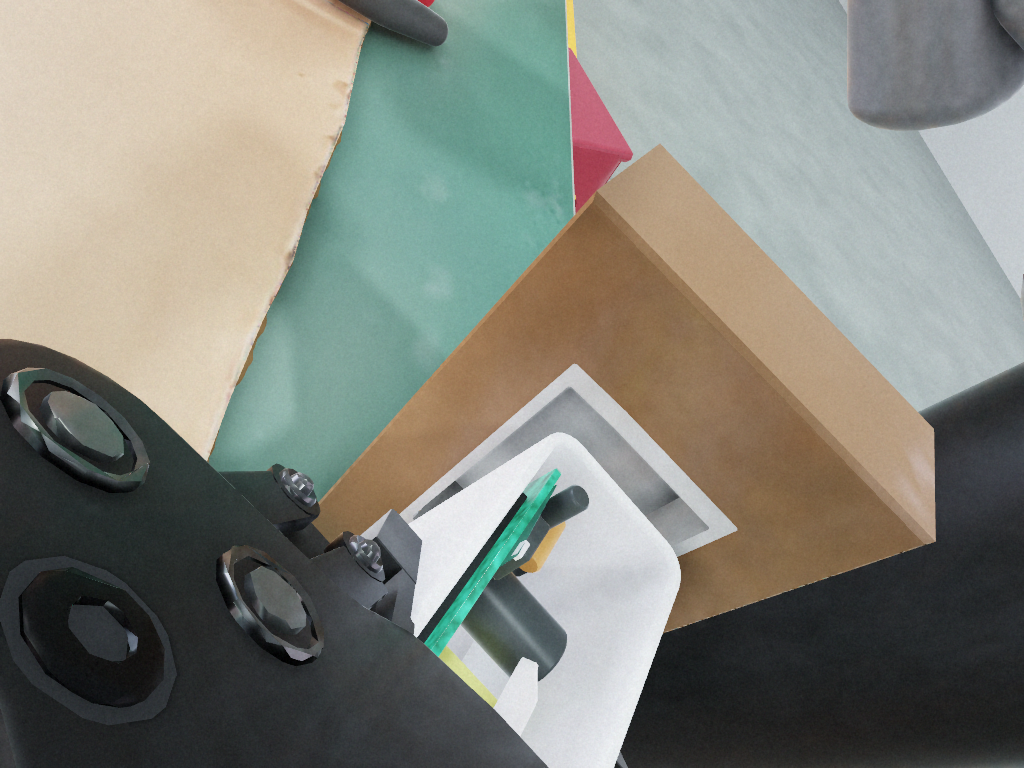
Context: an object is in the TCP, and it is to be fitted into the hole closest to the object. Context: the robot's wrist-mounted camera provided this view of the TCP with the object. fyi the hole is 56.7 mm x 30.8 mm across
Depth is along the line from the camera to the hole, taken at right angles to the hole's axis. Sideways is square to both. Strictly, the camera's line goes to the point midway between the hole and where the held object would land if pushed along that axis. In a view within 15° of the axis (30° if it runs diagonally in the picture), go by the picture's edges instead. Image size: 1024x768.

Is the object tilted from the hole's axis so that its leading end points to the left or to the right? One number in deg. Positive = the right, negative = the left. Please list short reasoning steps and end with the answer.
Leading end at [515, 545]
20 mm back along its center line: [458, 631]
If it were straight, that would be at [456, 631]
The difference has a component of 1.0 px to the right
At about 6.44 px/mm, that's 1.0 / 6.44 = 0.2 mm
Its back end leans asin(0.2 / 20) = 1° that way, so its leading end points to the left
=> -1
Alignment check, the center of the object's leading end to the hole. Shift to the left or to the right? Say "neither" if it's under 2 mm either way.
neither
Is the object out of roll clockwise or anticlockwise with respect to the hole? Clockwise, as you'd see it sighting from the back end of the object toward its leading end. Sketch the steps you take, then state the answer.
Across its leading end, its midline runs from [465, 490] to [565, 599]
Matched to the hole, that would run from [462, 492] to [568, 598]
So it's rolled about 4° clockwise
=> Clockwise
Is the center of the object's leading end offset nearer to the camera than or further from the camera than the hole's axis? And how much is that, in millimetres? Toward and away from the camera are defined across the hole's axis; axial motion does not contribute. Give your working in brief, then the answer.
Leading end at [515, 545], hole at [536, 521]
Gap along the axis ≈ 4.7 mm
Pushed straight in, it lands at [527, 528]
Its miss has a component of 10.6 px further from the camera
Scale that way ≈ 3.43 px/mm
Offset = 10.6 / 3.43 = 3.1 mm
=> Further, 3.1 mm
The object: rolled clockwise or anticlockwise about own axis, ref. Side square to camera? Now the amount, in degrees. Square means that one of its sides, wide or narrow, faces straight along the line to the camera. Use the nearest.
Clockwise, 20 degrees
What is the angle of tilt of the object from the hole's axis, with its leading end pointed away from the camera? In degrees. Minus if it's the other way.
+1
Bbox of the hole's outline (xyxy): [410, 384, 711, 619]
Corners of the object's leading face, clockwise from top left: [391, 536], [567, 426], [683, 557], [478, 630]
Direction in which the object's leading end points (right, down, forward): [0.45, -0.49, 0.75]
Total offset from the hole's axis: 3.2 mm
